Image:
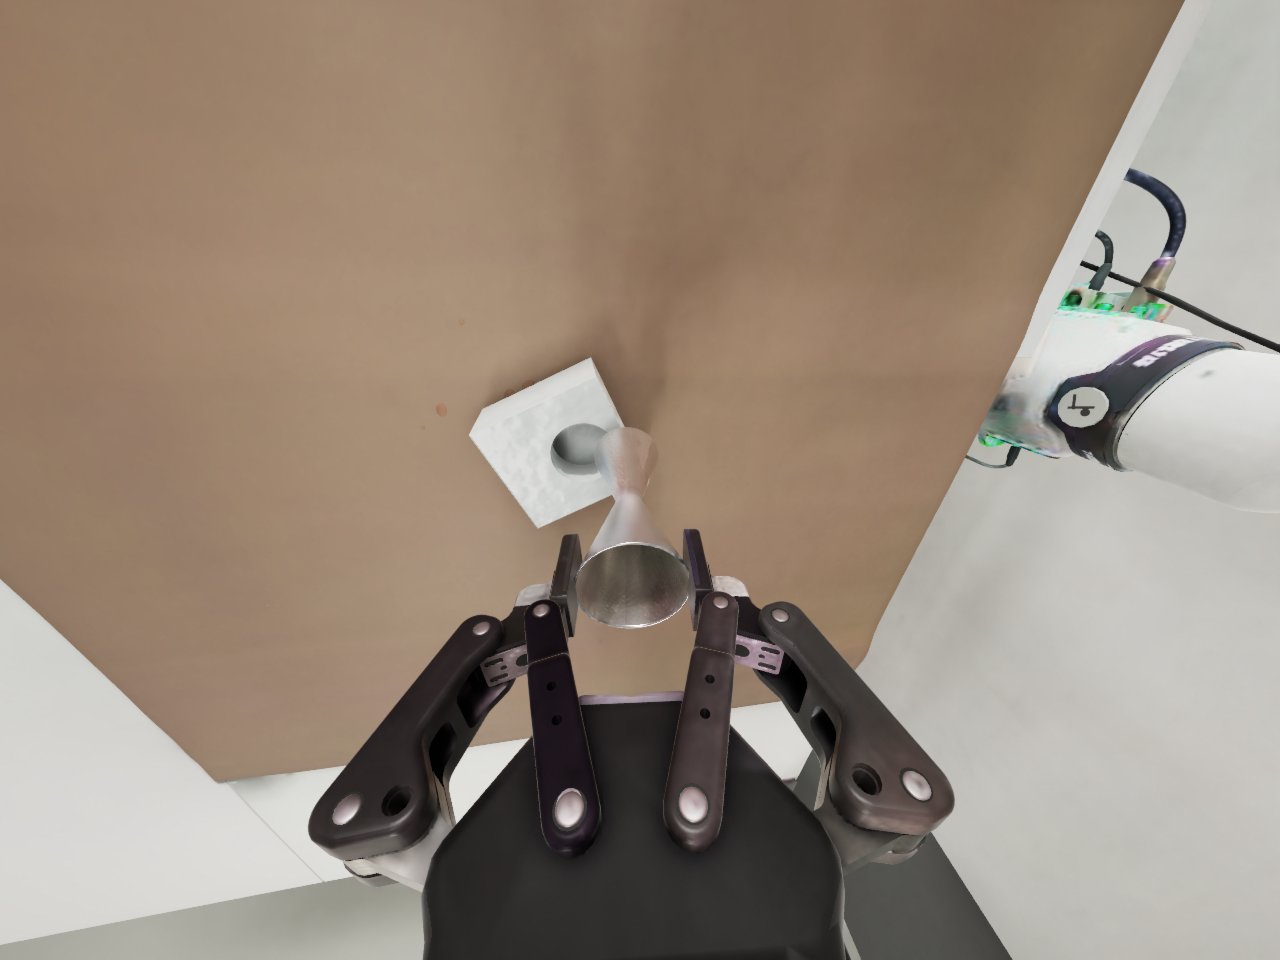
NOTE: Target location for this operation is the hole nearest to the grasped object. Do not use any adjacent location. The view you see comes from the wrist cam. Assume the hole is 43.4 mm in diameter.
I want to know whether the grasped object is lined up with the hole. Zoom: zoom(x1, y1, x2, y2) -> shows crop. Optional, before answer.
zoom(500, 340, 760, 600)
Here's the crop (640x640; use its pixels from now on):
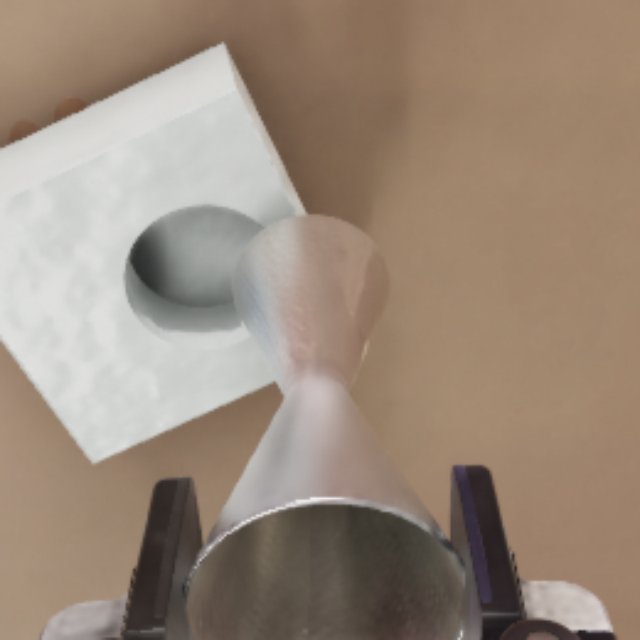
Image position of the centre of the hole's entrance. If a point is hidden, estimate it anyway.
(206, 280)
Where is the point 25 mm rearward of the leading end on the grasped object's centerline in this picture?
(313, 334)
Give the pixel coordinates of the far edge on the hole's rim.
(222, 347)
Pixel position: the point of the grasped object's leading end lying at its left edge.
(233, 299)
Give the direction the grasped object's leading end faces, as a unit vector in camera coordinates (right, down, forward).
[-0.05, -0.51, 0.86]
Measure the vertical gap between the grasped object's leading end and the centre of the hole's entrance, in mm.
9.2
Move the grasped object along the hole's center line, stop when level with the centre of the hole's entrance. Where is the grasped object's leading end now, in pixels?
(307, 272)
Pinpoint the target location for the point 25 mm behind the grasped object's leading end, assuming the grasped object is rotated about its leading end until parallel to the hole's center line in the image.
(325, 332)
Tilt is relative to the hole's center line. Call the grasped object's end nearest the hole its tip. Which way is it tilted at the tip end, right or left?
right
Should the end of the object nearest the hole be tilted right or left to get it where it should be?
left
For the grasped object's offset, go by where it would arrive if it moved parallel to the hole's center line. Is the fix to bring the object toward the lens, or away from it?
Toward the lens, 3.8 mm.
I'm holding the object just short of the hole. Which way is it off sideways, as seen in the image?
Right.
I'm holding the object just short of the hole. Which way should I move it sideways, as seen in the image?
Left.
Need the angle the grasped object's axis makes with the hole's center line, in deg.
7
